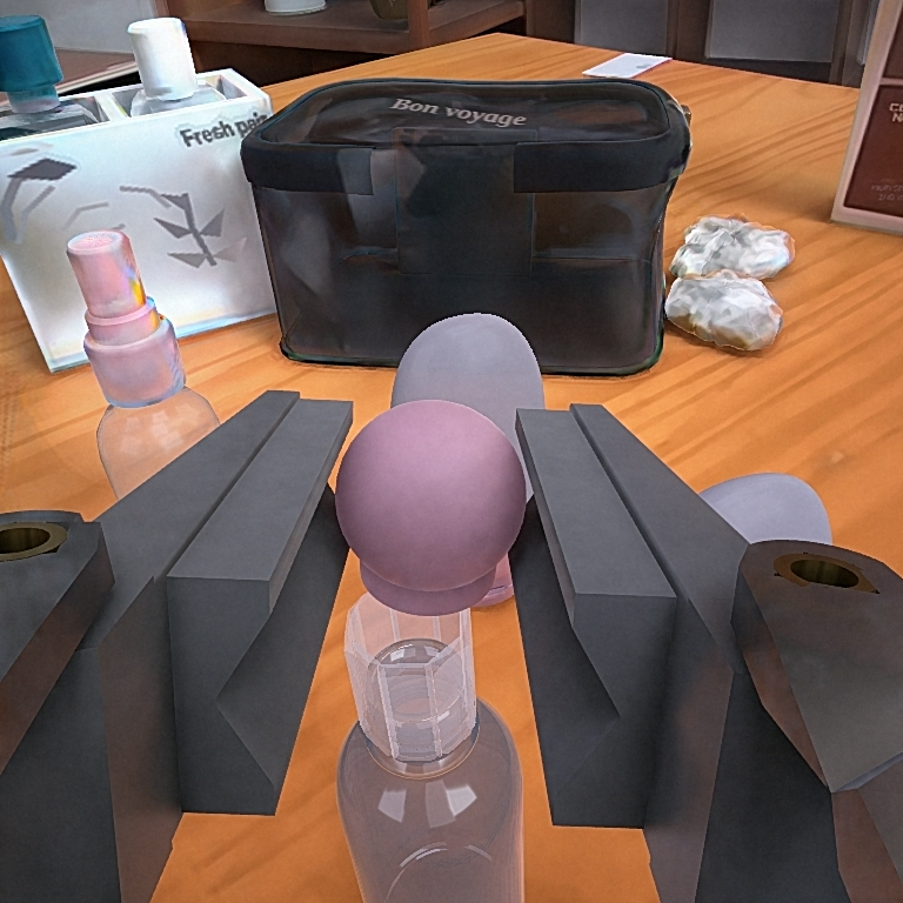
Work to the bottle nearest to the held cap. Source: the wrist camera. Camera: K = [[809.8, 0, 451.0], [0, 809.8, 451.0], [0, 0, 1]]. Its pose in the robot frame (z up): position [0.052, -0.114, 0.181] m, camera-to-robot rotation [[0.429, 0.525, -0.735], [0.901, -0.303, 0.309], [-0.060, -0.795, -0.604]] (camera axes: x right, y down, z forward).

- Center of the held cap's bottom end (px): (427, 568)
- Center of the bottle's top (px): (406, 620)
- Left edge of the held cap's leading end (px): (359, 572)
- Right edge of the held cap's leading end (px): (494, 565)
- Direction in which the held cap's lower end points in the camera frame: [-0.05, 0.84, 0.54]
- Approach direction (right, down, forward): [0.06, 0.79, 0.60]
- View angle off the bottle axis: 41°
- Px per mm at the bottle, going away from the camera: 5.4

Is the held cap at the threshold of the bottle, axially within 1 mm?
No
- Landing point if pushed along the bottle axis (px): (430, 592)

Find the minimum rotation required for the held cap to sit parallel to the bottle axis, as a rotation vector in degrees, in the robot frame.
[7, 1, 0]

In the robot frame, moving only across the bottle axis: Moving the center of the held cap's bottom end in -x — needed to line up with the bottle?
No

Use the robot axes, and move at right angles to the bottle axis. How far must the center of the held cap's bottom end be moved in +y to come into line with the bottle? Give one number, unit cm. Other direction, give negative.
-0.51

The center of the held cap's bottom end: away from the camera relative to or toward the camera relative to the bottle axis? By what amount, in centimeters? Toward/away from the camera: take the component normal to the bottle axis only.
Away, 0.46 cm

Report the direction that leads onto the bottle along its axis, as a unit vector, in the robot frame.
[0.00, 0.00, -1.00]

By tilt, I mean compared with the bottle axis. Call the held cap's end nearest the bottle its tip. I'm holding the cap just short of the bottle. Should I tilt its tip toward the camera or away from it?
Away from the camera.

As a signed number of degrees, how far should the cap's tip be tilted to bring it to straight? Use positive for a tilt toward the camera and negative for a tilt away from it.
-3°

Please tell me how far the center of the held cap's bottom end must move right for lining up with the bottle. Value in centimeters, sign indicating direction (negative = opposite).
-0.38

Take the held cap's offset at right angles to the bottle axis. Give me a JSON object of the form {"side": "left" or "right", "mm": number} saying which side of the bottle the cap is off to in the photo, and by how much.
{"side": "right", "mm": 3.8}
